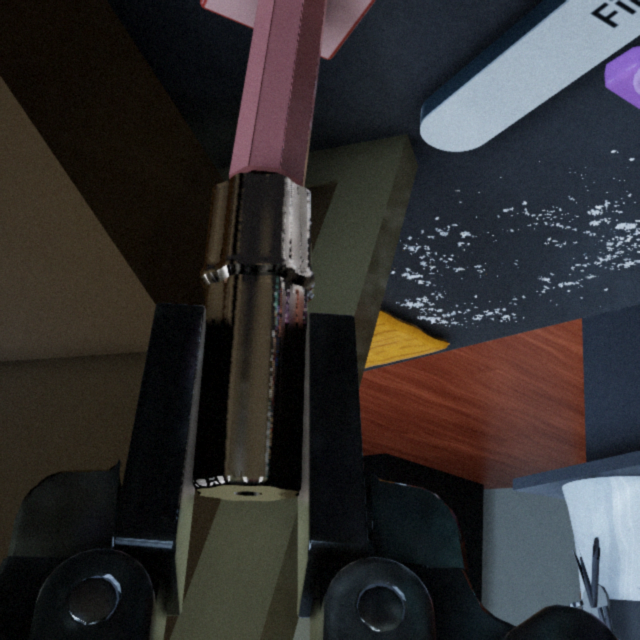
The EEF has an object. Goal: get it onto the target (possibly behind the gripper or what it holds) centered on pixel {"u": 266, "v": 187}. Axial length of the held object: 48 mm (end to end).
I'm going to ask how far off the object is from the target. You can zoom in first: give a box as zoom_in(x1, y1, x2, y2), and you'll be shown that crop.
zoom_in(100, 20, 490, 410)
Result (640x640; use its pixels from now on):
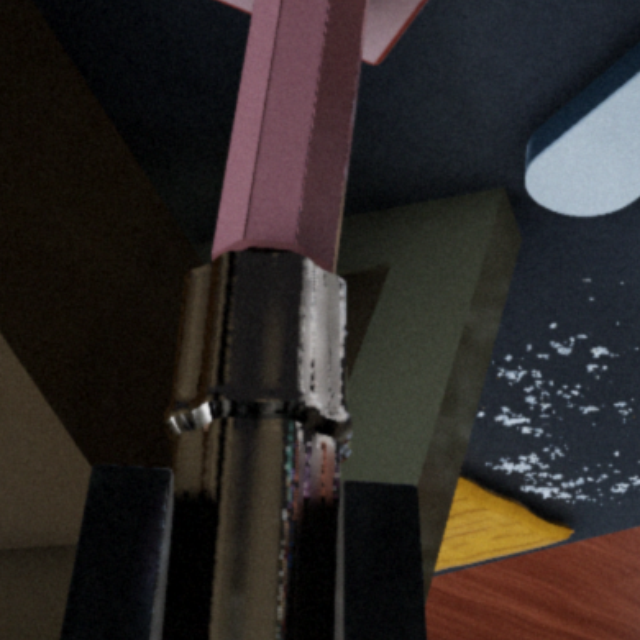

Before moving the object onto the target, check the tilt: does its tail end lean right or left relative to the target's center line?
Right

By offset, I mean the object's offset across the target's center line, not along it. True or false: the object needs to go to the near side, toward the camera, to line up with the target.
False

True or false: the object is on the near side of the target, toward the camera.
True

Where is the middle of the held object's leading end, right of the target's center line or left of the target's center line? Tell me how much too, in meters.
0.0005 m left

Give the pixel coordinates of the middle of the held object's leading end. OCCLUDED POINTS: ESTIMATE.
(265, 294)

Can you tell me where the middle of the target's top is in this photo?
(273, 274)

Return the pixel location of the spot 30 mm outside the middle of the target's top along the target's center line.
(233, 543)

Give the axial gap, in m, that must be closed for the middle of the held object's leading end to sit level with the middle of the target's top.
0.0048 m

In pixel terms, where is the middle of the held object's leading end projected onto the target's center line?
(267, 313)

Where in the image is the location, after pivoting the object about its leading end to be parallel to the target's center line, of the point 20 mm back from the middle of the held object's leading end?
(238, 478)

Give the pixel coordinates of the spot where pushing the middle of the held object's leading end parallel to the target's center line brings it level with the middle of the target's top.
(271, 254)
